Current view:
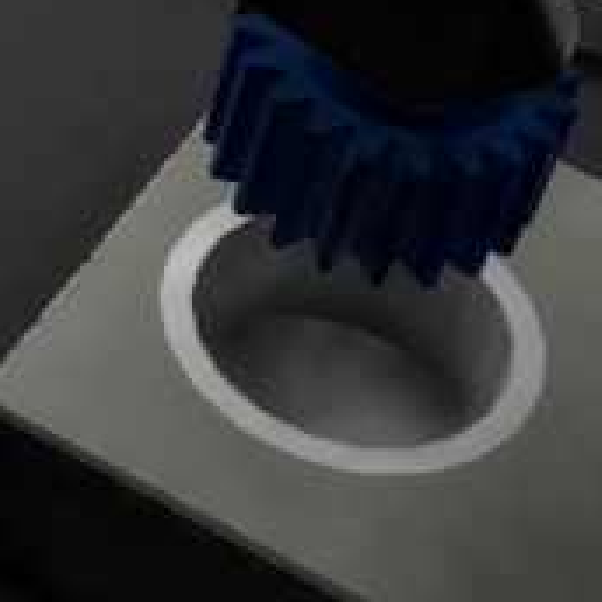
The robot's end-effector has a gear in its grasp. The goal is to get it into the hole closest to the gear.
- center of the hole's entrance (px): [352, 321]
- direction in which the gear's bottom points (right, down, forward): [-0.14, 0.72, 0.68]
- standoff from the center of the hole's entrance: 19.4 mm
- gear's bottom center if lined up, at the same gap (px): [414, 125]
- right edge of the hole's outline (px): [512, 372]
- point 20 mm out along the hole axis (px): [416, 119]
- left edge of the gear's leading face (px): [207, 107]
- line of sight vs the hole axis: 45°
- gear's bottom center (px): [368, 161]

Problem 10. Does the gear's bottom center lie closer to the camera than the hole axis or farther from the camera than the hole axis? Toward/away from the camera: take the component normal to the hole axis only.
closer

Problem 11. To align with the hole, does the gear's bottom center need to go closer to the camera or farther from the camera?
farther

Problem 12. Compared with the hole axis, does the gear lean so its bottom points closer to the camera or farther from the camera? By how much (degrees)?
farther, 1°
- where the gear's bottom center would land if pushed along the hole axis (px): [309, 357]

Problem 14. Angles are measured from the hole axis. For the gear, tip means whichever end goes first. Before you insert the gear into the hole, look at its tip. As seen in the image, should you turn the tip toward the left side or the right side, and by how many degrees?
The right side, 2 degrees

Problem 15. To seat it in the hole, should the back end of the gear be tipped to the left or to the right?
left
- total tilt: 2°
